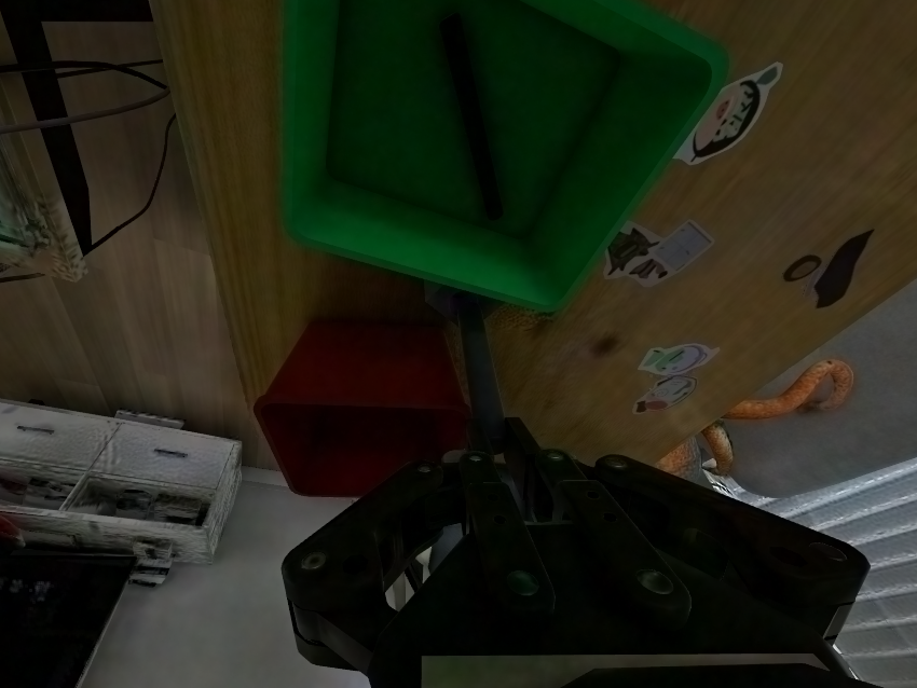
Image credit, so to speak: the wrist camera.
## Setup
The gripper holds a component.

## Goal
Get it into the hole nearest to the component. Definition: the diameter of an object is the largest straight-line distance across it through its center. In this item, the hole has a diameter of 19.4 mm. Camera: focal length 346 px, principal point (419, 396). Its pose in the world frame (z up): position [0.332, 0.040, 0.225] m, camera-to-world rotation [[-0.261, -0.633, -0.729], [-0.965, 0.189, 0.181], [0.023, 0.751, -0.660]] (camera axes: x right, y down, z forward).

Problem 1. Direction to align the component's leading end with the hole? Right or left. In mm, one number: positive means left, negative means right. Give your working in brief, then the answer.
Leading end at (469, 310), hole at (463, 304)
Gap along the axis ≈ 2.6 mm
Pushed straight in, it lands at (468, 308)
Its miss has a component of 4.2 px right
Scale that way ≈ 1.53 px/mm
Offset = 4.2 / 1.53 = 2.7 mm
Answer: 2.7

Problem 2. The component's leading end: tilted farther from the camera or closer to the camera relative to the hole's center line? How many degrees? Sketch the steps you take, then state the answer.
Leading end at (469, 310)
50 mm back along its center line: (478, 364)
If it were straight, that would be at (479, 362)
The difference has a component of 1.8 px farther from the camera
At about 1.26 px/mm, that's 1.8 / 1.26 = 1.4 mm
Its rear end leans asin(1.4 / 50) = 2° that way, so its leading end points closer to the camera
Answer: Closer, 2°

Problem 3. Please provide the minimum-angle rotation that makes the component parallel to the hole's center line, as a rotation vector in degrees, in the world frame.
[1, 2, 0]

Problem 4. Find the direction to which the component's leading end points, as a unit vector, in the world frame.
[0.03, -0.01, -1.00]

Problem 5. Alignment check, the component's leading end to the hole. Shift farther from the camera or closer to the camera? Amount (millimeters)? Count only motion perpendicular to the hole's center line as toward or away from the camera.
Closer, 4.2 mm

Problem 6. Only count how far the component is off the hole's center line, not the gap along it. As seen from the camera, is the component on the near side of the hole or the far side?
far

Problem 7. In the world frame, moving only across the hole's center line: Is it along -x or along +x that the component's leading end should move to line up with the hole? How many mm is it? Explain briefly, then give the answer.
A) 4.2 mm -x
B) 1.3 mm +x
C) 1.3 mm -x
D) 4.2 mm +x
Move right ≈ -2.7 mm, along [0.00, -1.00, 0.00]
Move farther from the camera ≈ -4.2 mm, along [-1.00, 0.00, 0.00]
x: -2.7 × 0.0 + -4.2 × -1.0 = 4.2 mm
Answer: D

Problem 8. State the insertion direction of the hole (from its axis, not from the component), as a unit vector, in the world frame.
[0.00, 0.00, -1.00]
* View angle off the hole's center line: 35°
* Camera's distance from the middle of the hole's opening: 23.8 cm
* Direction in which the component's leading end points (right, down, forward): [-0.02, -0.77, 0.64]
